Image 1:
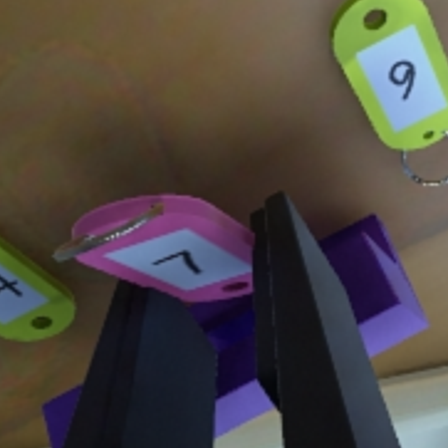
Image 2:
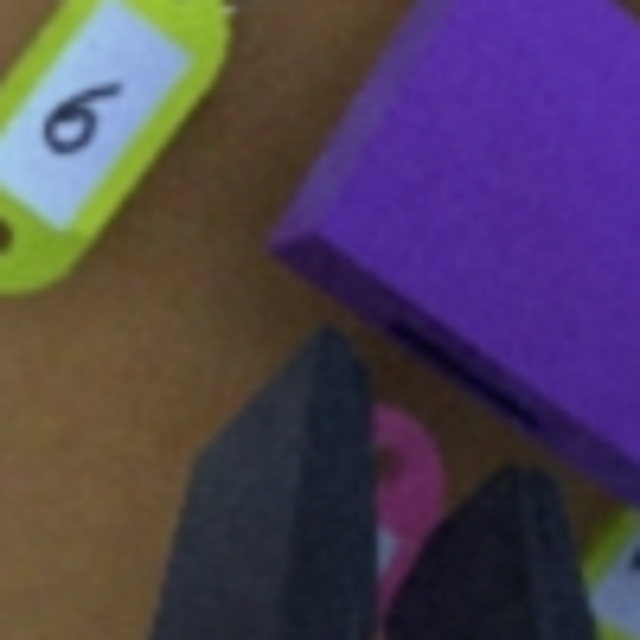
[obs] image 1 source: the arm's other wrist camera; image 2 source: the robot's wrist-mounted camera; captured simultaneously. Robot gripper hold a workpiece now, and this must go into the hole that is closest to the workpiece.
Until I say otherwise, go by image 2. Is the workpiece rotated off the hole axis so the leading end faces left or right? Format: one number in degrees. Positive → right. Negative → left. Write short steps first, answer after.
Leading end at [405, 415]
10 mm back along its center line: [362, 492]
If it were straight, that would be at [363, 492]
The difference has a component of 0.8 px left
At about 9.04 px/mm, that's 0.8 / 9.04 = 0.1 mm
Its rear end leans asin(0.1 / 10) = 1° that way, so its leading end points right
Answer: 1
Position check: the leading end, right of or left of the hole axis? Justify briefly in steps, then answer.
Leading end at [405, 415], hole at [468, 377]
Gap along the axis ≈ 6.5 mm
Pushed straight in, it lands at [432, 367]
Its miss has a component of 36.6 px left
Scale that way ≈ 8.89 px/mm
Offset = 36.6 / 8.89 = 4.1 mm
Answer: left
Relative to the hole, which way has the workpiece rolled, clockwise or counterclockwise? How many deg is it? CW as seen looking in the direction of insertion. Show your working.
Across its leading end, its midline runs from [372, 392] to [436, 438]
Matched to the hole, that would run from [368, 391] to [441, 439]
So it's rolled about 12° clockwise
Answer: clockwise, 12 degrees
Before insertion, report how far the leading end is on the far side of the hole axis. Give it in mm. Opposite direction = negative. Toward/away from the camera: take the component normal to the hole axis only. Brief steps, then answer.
Image 2: leading end at [405, 415], hole at [468, 377]
Image 1: leading end at [247, 285], hole at [256, 318]
Let g be the gap along the axis, d the offset away from image 2's camera, and s the offset to the right in image 2
s ≈ -4.1 mm
In image 2 it looks 7.2 mm out along the axis: 0.96 g + 0.29 d = 7.2
In image 1 it looks 3.4 mm out along the axis: 0.34 g + 0.85 d + 0.41 s = 3.4
Solving: g = 6.5 mm, d = 3.4 mm
Answer: 3.4
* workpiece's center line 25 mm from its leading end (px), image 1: [189, 255]
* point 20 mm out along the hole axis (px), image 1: [218, 306]
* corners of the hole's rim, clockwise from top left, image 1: [203, 335], [302, 281], [311, 302], [210, 356]
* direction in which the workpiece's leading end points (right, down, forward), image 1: [0.36, 0.44, 0.82]
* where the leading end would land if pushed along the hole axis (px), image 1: [258, 290]
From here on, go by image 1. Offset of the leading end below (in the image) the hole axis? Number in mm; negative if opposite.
-5.1
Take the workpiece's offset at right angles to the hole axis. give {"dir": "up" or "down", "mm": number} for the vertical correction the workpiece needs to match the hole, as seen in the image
{"dir": "down", "mm": 5.1}
